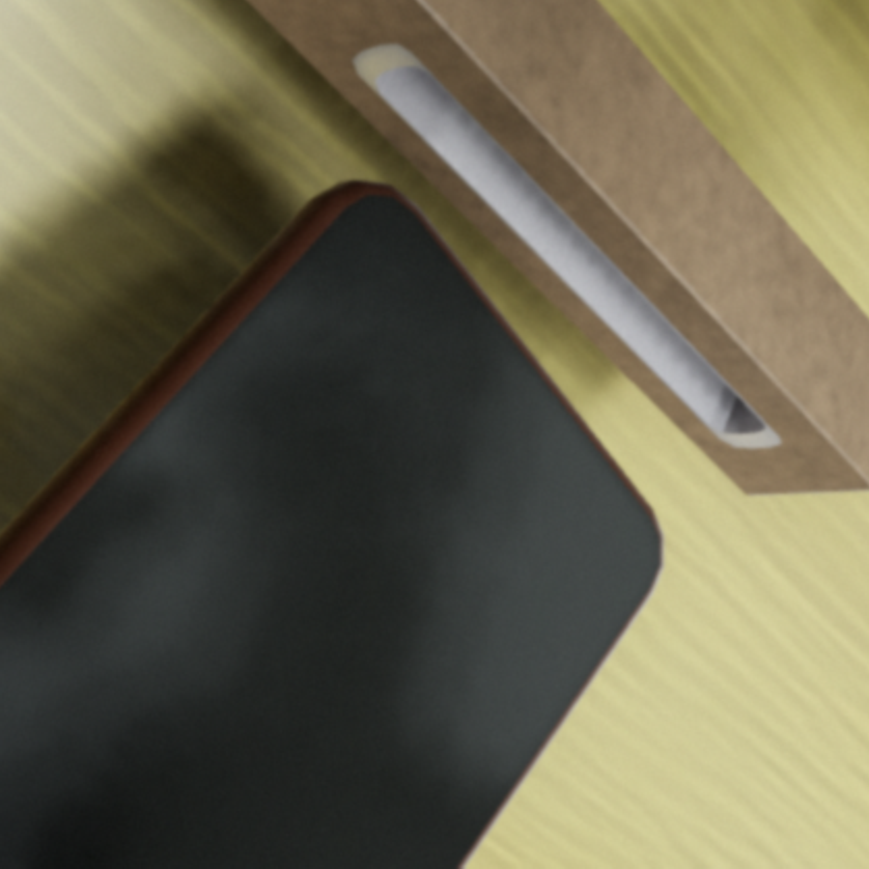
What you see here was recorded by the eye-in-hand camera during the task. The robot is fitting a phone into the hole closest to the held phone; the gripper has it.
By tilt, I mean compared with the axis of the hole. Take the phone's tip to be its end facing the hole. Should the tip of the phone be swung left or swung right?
It should be swung left.
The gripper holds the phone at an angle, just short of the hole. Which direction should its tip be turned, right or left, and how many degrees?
Left, 12 degrees
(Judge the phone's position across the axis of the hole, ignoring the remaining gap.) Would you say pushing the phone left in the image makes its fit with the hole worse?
Yes
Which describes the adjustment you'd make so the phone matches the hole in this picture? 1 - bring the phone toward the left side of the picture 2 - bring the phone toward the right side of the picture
2
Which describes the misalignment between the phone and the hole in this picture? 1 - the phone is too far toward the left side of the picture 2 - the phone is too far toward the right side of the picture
1
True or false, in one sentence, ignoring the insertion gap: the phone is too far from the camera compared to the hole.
True, it is too far from the camera.
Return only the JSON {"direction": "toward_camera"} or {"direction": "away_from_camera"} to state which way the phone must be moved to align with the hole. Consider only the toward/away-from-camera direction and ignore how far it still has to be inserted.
{"direction": "toward_camera"}
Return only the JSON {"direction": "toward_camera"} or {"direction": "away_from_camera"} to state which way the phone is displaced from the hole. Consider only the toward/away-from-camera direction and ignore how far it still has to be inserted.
{"direction": "away_from_camera"}
